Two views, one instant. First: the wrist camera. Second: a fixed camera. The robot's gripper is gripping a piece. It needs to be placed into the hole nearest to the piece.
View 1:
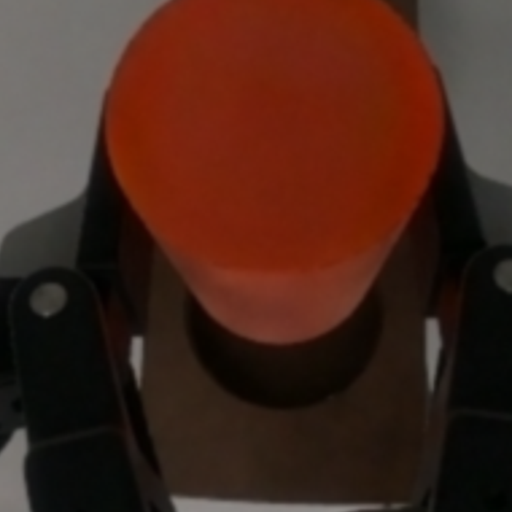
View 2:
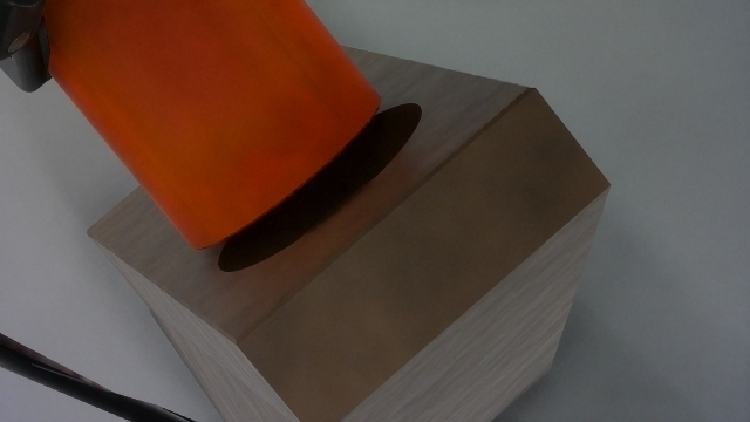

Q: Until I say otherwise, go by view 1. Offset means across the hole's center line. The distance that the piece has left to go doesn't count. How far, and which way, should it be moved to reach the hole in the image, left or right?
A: 1 mm right
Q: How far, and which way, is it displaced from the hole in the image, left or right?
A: 1 mm left
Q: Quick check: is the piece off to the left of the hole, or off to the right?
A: It's off to the left.
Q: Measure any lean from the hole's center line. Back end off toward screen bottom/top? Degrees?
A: Toward screen top, 3°
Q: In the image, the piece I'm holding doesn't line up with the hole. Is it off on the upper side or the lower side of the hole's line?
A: upper
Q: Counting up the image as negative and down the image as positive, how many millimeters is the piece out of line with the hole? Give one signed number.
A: -14 mm
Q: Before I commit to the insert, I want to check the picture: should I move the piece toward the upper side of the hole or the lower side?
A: Move it toward the lower side in the picture.
